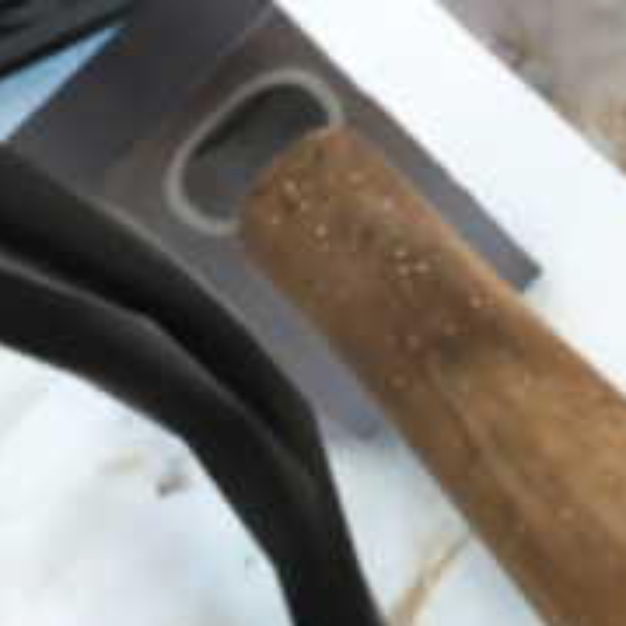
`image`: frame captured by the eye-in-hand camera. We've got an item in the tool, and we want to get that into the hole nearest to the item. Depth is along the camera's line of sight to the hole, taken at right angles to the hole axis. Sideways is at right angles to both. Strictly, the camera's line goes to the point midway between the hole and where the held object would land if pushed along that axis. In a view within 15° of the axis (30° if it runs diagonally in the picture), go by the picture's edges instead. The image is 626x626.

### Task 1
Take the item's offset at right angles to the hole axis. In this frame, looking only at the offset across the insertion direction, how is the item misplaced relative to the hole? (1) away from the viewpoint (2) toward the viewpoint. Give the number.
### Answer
2
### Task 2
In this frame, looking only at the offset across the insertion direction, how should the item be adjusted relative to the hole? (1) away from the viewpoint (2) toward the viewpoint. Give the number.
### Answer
1
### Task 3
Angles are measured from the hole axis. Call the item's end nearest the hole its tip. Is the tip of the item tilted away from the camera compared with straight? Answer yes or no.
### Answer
yes
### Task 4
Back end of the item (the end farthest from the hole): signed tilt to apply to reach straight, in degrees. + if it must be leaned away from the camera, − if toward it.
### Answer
8°
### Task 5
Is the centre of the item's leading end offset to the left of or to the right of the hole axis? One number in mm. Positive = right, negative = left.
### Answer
1.6
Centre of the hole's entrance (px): (256, 153)
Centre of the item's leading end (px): (297, 191)
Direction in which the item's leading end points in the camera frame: [-0.45, -0.38, 0.81]
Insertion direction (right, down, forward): [-0.47, -0.49, 0.73]
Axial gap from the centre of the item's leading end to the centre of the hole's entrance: 17.2 mm
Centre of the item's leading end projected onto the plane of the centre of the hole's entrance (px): (258, 142)
